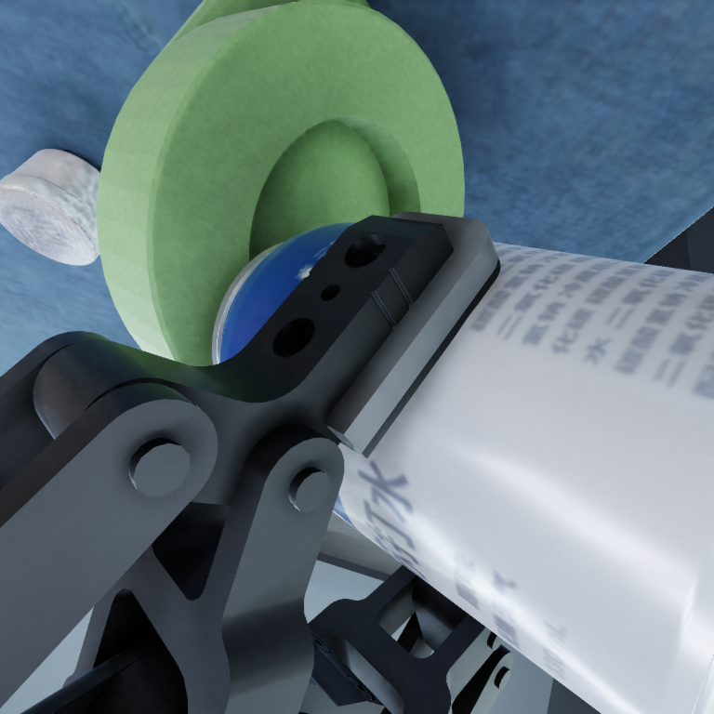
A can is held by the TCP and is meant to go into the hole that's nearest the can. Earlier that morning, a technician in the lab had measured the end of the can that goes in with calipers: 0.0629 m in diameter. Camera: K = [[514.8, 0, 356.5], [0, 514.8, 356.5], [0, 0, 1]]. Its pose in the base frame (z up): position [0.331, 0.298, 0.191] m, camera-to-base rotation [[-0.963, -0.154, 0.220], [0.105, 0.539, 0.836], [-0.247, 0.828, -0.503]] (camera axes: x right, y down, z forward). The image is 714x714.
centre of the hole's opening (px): [347, 244]
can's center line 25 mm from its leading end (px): [360, 360]
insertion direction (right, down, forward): [-0.71, -0.31, 0.64]
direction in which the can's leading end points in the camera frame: [-0.67, -0.28, 0.68]
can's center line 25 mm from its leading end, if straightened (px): [363, 364]
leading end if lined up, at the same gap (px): [359, 247]
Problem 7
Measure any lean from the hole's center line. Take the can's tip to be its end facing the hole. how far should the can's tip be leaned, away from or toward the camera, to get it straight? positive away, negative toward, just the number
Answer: -4°
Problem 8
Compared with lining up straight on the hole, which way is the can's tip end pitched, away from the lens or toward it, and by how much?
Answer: Away from the lens, 4°
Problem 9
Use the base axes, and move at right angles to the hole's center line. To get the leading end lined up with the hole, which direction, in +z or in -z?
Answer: -z
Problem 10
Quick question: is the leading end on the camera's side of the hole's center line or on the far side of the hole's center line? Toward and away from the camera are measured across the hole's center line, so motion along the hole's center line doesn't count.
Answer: camera's side
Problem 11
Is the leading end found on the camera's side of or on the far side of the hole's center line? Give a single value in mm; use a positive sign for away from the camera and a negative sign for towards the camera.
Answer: -11.7
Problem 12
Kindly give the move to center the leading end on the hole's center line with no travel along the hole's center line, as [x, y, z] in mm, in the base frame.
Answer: [-10.9, -7.2, -28.4]
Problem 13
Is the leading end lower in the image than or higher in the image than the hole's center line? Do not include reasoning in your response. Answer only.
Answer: lower
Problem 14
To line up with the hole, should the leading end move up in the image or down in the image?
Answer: up
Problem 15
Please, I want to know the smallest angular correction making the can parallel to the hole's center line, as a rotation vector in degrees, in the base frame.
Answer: [-1, -1, -4]
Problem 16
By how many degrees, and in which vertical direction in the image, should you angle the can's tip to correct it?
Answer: 2° up
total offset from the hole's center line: 31.2 mm
